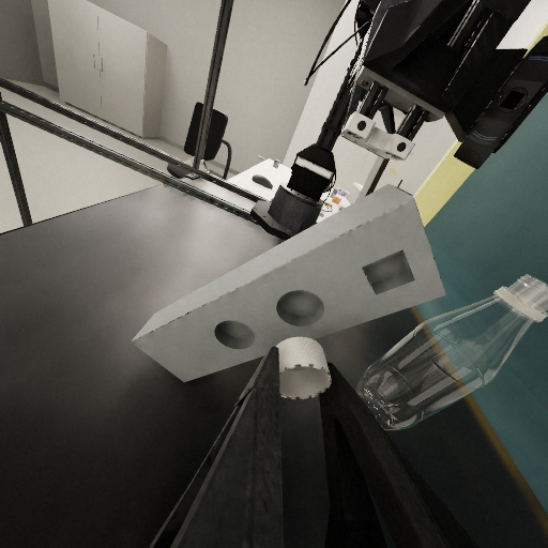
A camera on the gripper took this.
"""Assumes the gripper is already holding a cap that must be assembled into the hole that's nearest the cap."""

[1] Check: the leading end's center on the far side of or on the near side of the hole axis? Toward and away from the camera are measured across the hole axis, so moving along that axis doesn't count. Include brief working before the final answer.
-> Leading end at (297,353), hole at (300,309)
Gap along the axis ≈ 25.6 mm
Pushed straight in, it lands at (298,321)
Its miss has a component of 12.3 px to the far side
Scale that way ≈ 1.12 px/mm
Offset = 12.3 / 1.12 = 11.0 mm
=> far side

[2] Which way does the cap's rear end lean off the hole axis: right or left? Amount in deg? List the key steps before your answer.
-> Leading end at (297,353)
10 mm back along its center line: (299,369)
If it were straight, that would be at (296,368)
The difference has a component of 2.8 px right
At about 1.87 px/mm, that's 2.8 / 1.87 = 1.5 mm
Its rear end leans asin(1.5 / 10) = 9° that way, so its leading end points left
=> 9 degrees right

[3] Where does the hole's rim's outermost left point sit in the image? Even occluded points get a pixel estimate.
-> (276,308)

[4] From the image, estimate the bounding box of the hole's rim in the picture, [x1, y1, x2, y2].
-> [276, 290, 324, 326]

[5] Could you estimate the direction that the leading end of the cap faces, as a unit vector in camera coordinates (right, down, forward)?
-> [-0.03, -0.53, 0.85]

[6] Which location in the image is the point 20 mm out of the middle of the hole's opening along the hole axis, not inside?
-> (299,332)

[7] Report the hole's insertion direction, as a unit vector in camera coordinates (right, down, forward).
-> [0.12, -0.53, 0.84]
